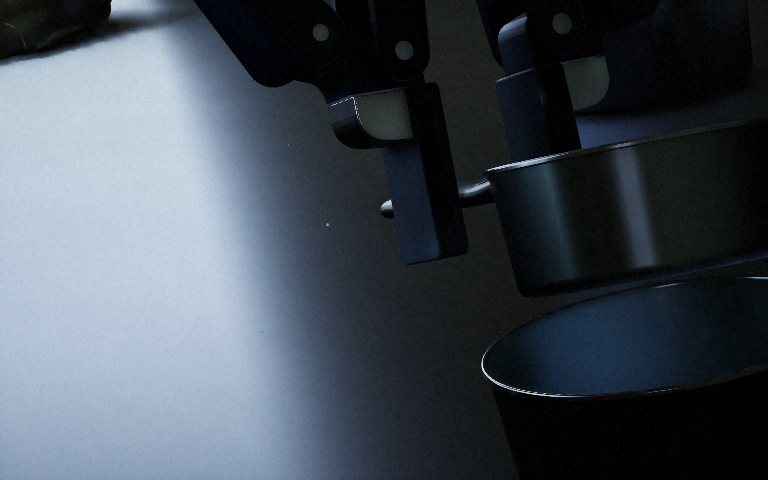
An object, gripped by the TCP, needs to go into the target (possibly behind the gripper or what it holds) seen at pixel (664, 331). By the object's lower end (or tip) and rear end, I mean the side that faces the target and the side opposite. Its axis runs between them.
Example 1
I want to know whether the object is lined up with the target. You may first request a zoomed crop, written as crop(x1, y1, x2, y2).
crop(308, 20, 768, 480)
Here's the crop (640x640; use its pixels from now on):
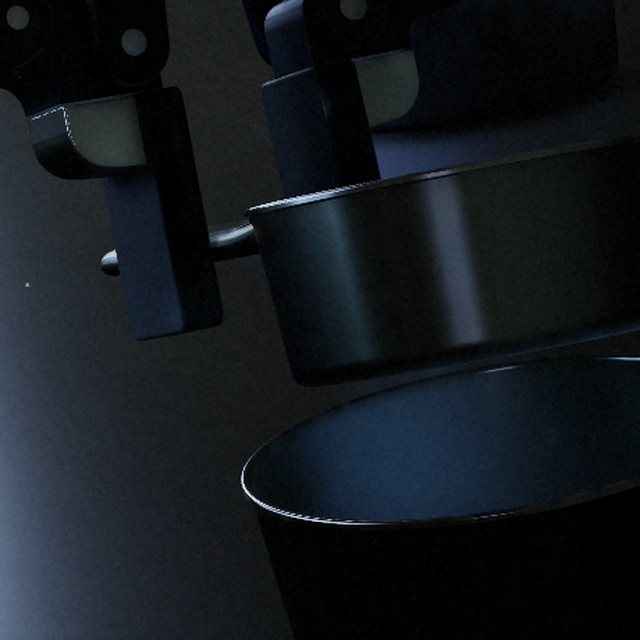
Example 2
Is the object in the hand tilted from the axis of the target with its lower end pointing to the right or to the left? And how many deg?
0°
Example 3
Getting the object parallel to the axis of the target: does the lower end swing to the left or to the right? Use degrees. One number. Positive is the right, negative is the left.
0
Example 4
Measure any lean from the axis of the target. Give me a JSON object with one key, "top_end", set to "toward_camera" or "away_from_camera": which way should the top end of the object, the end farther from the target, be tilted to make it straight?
{"top_end": "toward_camera"}
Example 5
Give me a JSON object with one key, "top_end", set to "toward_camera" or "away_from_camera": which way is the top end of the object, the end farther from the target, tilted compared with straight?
{"top_end": "away_from_camera"}
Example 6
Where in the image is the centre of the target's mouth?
(495, 432)
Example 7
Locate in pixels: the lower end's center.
(484, 355)
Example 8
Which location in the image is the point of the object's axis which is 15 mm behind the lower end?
(465, 248)
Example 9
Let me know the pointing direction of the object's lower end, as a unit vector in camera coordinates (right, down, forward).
[0.18, 0.98, -0.01]
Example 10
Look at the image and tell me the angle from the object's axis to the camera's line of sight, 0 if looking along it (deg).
88°
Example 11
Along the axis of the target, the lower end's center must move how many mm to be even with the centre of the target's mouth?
11.4 mm
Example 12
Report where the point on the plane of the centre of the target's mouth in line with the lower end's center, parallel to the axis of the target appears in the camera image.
(498, 432)
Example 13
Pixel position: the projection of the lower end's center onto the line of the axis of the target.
(481, 355)
